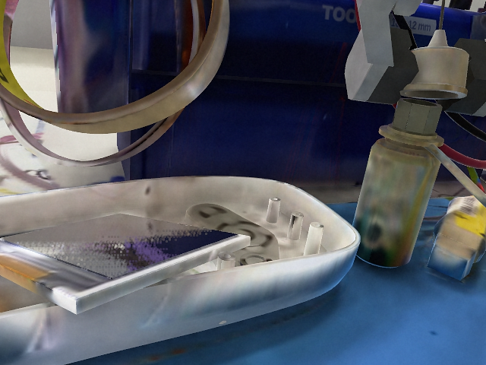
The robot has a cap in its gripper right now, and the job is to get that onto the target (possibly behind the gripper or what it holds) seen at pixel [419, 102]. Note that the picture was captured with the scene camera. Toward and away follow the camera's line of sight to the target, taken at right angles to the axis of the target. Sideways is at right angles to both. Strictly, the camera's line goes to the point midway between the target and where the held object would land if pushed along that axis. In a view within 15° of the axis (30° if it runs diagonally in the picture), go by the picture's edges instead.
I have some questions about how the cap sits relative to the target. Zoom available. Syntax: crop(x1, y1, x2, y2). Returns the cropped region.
crop(306, 0, 486, 180)
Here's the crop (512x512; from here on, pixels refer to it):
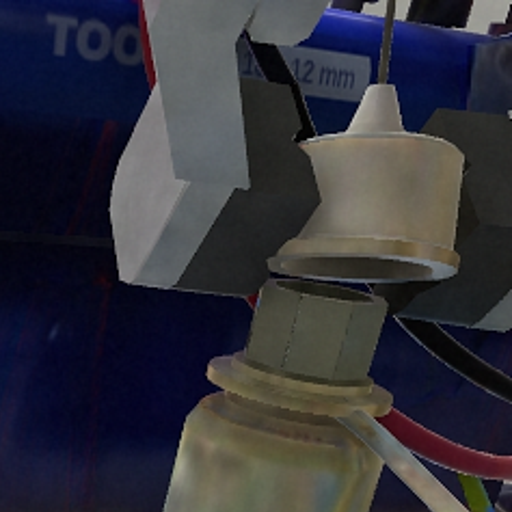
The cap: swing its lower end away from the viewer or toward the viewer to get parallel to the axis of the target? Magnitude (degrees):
15° away
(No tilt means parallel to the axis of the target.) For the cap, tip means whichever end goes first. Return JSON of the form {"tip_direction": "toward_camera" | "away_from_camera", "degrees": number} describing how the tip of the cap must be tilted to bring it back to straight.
{"tip_direction": "away_from_camera", "degrees": 15}
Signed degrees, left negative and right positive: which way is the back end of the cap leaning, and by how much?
-7°
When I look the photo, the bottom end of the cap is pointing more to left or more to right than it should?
right
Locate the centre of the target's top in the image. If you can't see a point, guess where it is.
(323, 291)
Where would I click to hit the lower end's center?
(355, 268)
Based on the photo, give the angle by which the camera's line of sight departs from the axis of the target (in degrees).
83
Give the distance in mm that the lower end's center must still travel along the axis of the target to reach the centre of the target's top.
3.0 mm
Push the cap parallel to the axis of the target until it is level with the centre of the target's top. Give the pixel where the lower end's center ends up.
(347, 296)
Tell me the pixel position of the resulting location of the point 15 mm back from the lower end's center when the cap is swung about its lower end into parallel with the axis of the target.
(397, 123)
